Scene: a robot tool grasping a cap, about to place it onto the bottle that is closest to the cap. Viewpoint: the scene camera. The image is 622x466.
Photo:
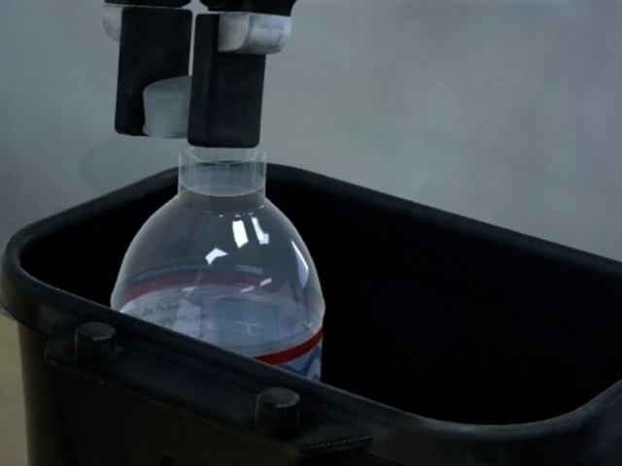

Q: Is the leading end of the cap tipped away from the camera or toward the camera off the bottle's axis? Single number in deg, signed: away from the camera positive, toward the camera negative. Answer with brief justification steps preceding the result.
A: Leading end at [194, 126]
10 mm back along its center line: [190, 91]
If it were straight, that would be at [195, 92]
The difference has a component of 1.0 px away from the camera
At about 1.05 px/mm, that's 1.0 / 1.05 = 1.0 mm
Its tail end leans asin(1.0 / 10) = 6° that way, so its leading end points toward the camera
So: -6

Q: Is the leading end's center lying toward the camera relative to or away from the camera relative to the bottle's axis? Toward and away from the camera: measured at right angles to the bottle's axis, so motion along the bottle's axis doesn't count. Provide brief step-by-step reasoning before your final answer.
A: Leading end at [194, 126], bottle at [222, 152]
Gap along the axis ≈ 9.7 mm
Pushed straight on, it lands at [193, 158]
Its miss has a component of 6.8 px toward the camera
Scale that way ≈ 1.14 px/mm
Offset = 6.8 / 1.14 = 6.0 mm
So: toward

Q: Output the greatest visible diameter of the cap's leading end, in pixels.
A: 102 px

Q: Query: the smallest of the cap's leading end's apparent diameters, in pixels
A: 23 px

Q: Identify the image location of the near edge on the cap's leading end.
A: [193, 137]

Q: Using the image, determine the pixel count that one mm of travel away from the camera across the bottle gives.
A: 1.1

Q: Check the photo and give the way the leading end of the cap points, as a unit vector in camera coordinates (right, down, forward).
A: [0.09, 0.96, 0.28]

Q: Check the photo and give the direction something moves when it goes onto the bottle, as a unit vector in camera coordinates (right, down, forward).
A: [-0.05, 0.93, 0.36]
